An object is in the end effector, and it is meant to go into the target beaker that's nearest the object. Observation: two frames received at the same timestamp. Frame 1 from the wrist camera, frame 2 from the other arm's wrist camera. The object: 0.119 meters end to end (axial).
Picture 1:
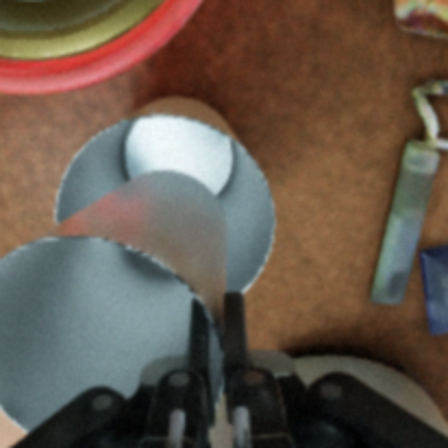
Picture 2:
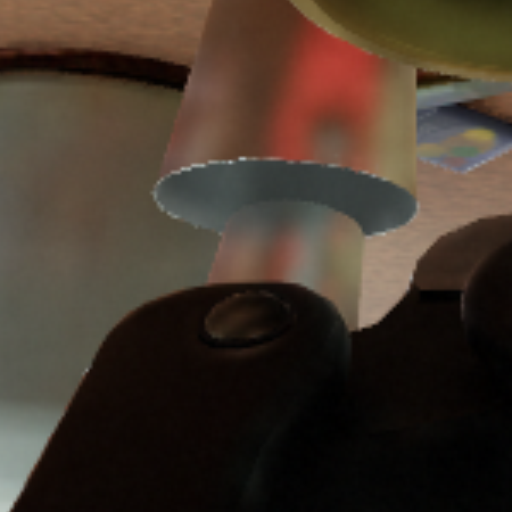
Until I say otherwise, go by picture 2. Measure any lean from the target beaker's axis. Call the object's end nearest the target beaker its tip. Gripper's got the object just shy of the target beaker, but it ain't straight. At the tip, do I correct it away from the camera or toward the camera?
Toward

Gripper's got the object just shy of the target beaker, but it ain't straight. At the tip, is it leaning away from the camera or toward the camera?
Away

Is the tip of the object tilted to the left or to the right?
The tip is tilted to the right.

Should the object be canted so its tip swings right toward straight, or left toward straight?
Left

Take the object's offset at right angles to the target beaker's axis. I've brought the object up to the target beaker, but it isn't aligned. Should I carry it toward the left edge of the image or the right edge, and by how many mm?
The left edge, 5.3 mm
